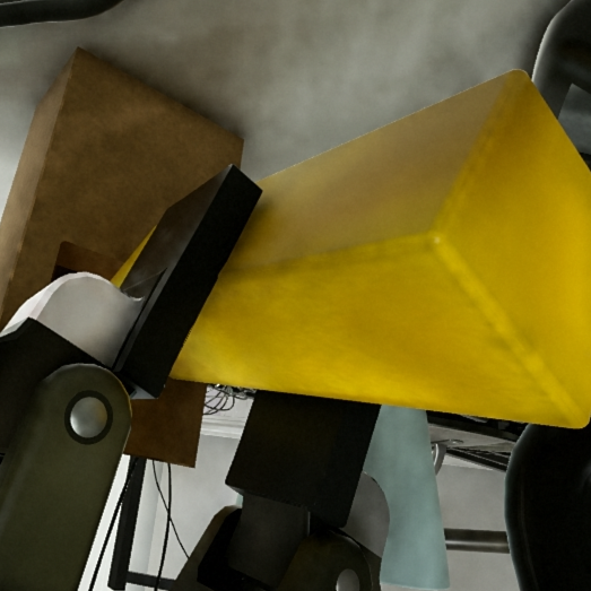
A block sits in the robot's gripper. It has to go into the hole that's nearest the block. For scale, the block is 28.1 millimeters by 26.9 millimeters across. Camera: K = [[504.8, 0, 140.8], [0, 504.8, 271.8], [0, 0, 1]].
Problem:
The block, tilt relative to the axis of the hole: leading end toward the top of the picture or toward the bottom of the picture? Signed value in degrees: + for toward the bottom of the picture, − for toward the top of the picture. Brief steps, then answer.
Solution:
Leading end at (163, 301)
50 mm back along its center line: (316, 277)
If it were straight, that would be at (327, 259)
The difference has a component of 15.0 px toward the bottom of the picture
At about 6.25 px/mm, that's 15.0 / 6.25 = 2.4 mm
Its back end leans asin(2.4 / 50) = 3° that way, so its leading end points toward the top of the picture
Answer: -3

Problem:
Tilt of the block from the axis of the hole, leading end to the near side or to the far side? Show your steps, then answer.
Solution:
If it were straight, the block would be seen about 33° from end-on
It's seen about 29° from end-on
Its back end leans 33 - 29 = 4° to the near side, so its leading end points to the far side
Answer: far side

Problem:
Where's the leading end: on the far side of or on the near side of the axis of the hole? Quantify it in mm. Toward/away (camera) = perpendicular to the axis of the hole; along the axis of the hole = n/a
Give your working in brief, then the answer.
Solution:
Leading end at (163, 301), hole at (104, 316)
Gap along the axis ≈ 7.7 mm
Pushed straight in, it lands at (148, 305)
Its miss has a component of 44.5 px to the far side
Scale that way ≈ 3.46 px/mm
Offset = 44.5 / 3.46 = 12.9 mm
Answer: 12.9 mm to the far side

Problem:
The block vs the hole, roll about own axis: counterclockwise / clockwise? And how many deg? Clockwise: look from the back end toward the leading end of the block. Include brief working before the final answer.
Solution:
Across its leading end, its midline runs from (124, 262) to (201, 337)
Matched to the hole, that would run from (113, 283) to (210, 316)
So it's rolled about 25° clockwise
Answer: 25° clockwise

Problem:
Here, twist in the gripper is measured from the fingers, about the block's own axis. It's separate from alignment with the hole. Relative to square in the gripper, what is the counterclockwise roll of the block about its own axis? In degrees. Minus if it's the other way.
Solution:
-6

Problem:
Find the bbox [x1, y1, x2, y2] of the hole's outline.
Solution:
[29, 238, 168, 391]

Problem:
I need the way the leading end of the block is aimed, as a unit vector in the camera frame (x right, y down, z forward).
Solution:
[-0.44, 0.13, 0.89]

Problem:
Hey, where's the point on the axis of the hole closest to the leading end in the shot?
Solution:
(119, 312)
